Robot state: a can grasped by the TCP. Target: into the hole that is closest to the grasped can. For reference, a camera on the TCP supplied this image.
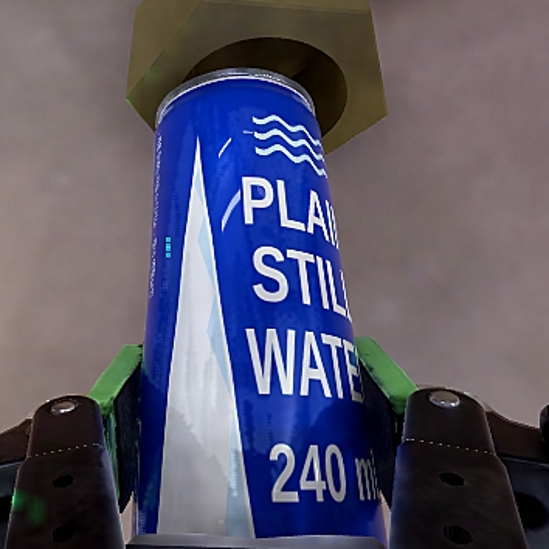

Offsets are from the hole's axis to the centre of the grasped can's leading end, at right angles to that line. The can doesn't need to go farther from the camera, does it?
No, it doesn't.

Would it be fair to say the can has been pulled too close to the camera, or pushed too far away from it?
pushed

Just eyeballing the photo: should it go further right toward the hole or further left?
It should go further right.

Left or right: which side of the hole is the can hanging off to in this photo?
left

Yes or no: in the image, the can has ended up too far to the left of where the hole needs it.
Yes
